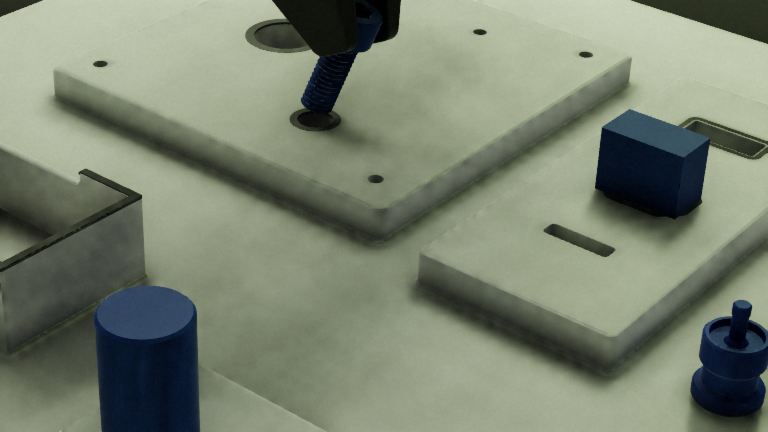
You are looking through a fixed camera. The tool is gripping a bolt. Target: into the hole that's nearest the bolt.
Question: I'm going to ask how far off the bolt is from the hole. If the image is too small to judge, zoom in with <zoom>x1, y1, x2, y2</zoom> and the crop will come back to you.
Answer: <zoom>230, 30, 370, 170</zoom>
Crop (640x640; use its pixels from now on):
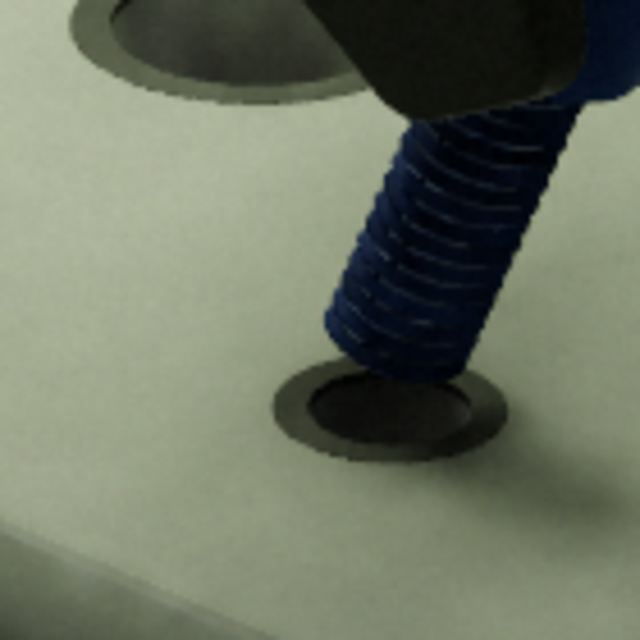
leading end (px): [393, 344]
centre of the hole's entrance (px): [390, 407]
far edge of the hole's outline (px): [390, 369]
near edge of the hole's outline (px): [389, 446]
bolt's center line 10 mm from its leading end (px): [460, 194]
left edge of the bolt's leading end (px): [321, 320]
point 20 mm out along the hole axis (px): [395, 68]
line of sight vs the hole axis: 62.4 degrees
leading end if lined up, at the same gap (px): [391, 348]
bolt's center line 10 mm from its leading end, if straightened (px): [396, 175]
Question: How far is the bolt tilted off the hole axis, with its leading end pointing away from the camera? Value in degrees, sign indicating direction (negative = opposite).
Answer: 5.1
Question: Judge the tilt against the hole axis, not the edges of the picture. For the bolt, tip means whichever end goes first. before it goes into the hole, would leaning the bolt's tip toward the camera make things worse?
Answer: no
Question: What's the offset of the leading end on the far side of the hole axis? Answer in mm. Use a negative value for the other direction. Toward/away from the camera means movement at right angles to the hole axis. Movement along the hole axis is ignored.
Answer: 0.6
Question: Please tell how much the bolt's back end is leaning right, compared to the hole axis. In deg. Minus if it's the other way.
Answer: 19.7
